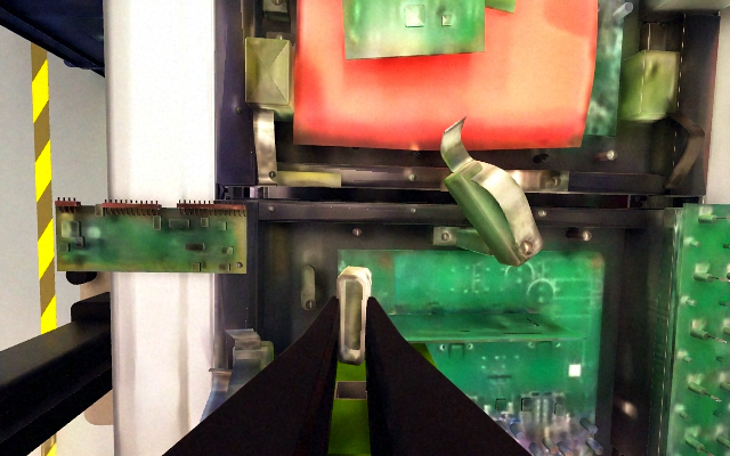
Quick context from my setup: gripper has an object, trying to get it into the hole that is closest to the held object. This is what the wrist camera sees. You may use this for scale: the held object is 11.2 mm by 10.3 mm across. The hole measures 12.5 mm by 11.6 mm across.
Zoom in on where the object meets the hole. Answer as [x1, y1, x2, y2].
[250, 230, 470, 450]
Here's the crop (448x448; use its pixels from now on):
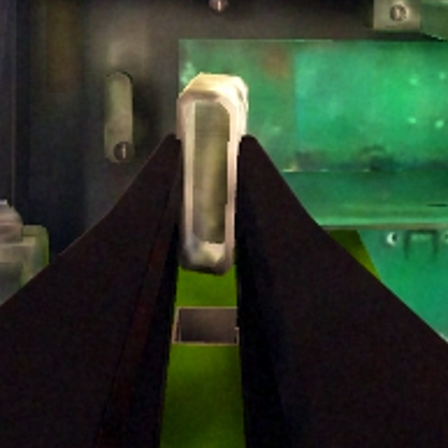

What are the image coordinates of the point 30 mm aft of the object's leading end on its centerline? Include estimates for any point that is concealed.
[213, 111]

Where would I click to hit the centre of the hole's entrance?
[208, 324]

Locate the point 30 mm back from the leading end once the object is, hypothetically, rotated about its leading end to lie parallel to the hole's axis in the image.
[211, 104]

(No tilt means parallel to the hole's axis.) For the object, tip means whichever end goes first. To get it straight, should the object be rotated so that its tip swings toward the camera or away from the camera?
Toward the camera

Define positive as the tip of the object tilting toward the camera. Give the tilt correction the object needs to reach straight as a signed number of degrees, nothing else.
9

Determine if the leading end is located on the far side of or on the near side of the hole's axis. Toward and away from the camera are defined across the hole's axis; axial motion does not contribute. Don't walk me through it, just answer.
near side

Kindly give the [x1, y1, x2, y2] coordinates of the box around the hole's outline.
[174, 307, 239, 343]

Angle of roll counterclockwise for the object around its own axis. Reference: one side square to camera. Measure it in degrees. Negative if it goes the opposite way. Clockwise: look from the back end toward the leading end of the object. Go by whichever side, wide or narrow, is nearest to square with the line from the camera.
-12

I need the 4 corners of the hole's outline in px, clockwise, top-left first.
[179, 307], [238, 308], [239, 343], [174, 342]

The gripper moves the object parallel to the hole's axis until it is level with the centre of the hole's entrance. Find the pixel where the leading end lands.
[207, 337]

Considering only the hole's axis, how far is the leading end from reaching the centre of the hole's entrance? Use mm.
16.3 mm

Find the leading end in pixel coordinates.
[208, 256]

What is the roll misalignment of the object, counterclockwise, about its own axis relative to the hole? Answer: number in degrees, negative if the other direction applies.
-11

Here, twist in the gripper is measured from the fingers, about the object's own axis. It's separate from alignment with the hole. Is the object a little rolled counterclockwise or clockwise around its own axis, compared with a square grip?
clockwise

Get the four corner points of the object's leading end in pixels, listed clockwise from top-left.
[189, 237], [239, 244], [230, 277], [175, 269]
